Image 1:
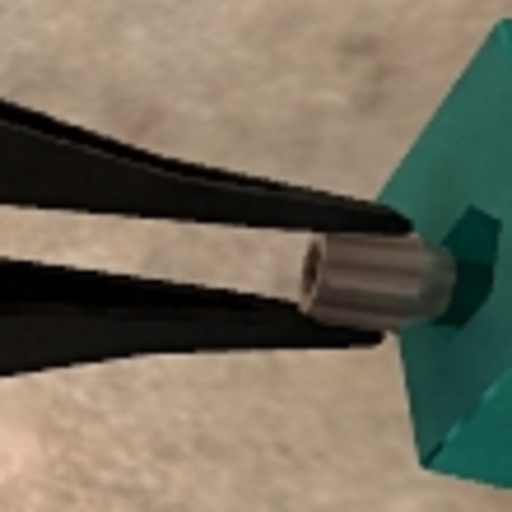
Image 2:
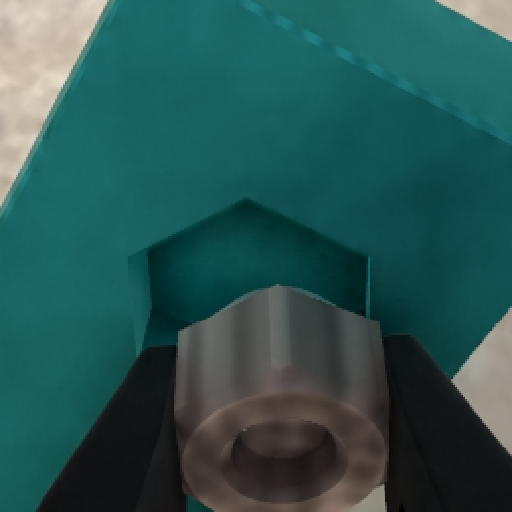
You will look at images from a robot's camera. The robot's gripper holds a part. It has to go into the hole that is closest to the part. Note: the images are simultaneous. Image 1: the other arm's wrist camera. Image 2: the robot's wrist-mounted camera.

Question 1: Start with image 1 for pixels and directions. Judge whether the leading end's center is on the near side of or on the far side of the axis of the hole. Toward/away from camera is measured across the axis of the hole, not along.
Far side
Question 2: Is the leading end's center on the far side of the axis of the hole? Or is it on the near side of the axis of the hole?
Far side
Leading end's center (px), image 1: [442, 284]
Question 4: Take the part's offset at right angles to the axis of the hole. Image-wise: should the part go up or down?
Up
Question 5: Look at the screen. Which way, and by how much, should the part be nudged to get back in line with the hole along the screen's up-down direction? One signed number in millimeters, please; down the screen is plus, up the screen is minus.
-2.5 mm
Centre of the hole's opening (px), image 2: [250, 313]
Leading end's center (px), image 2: [278, 333]
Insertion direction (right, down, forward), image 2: [0.05, -0.45, 0.89]
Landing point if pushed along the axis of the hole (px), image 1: [449, 285]
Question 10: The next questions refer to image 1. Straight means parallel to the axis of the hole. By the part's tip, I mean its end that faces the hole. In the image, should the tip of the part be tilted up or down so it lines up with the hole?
down
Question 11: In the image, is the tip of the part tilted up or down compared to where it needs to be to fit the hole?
up
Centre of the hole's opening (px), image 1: [459, 273]
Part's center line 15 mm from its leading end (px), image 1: [315, 269]
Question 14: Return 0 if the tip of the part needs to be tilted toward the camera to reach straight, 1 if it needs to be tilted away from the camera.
1
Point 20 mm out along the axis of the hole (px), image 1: [293, 247]
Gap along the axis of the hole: 0.8 mm
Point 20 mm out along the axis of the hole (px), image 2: [230, 470]
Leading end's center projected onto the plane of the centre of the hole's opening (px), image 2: [279, 328]
